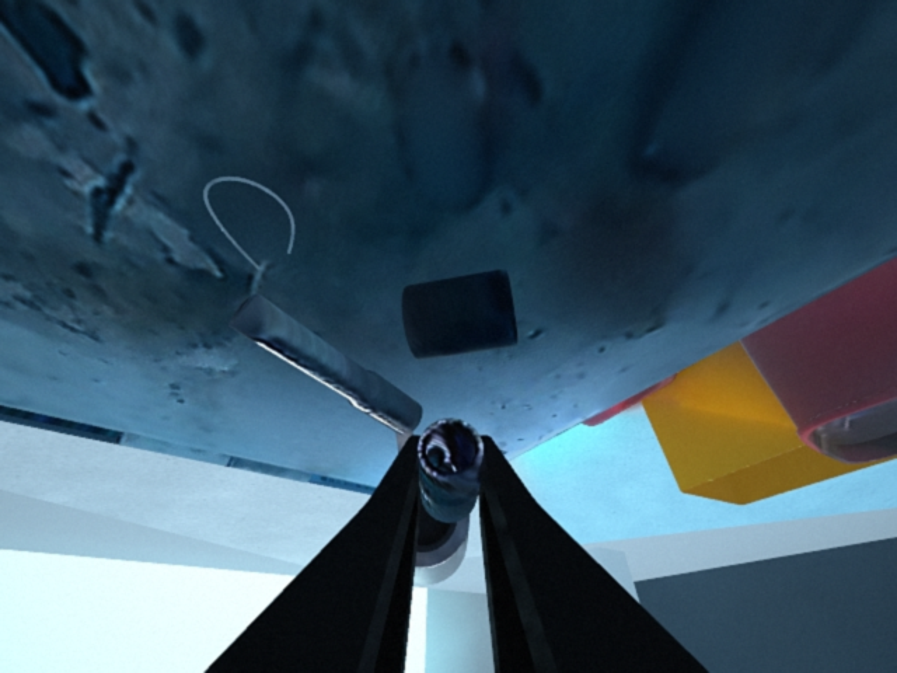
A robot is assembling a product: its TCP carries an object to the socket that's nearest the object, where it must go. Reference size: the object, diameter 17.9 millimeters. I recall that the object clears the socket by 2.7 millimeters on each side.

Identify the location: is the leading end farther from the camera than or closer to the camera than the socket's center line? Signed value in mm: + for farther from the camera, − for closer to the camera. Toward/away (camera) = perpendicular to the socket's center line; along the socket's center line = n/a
-8.6
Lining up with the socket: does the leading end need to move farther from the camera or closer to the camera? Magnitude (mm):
8.6 mm farther
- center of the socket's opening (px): (424, 514)
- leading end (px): (449, 492)
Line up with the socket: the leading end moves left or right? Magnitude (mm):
9.8 mm left
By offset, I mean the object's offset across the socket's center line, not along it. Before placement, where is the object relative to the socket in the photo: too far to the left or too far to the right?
It's too far to the right.
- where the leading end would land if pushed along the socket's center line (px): (450, 532)
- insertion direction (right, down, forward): [0.01, 0.68, 0.73]
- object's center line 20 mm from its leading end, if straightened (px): (448, 466)
